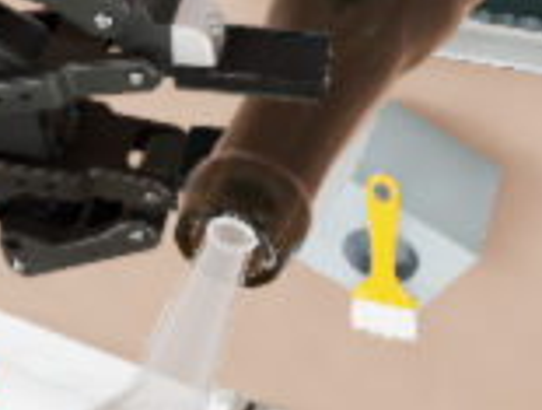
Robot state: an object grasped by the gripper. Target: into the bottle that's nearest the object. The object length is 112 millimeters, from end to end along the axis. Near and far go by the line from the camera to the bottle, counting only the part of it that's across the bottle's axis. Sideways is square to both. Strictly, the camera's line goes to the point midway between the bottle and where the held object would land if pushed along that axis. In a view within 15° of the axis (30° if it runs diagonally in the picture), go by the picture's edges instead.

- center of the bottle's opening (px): (226, 250)
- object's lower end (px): (232, 232)
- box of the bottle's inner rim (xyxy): [188, 220, 265, 277]
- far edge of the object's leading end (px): (225, 246)
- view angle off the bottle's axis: 54°
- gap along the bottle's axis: 2 mm
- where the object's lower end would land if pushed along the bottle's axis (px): (236, 225)
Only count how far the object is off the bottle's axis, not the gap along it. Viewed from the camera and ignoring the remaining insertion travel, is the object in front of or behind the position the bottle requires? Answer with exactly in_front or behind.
in_front
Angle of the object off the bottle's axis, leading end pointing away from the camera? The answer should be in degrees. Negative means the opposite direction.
-2
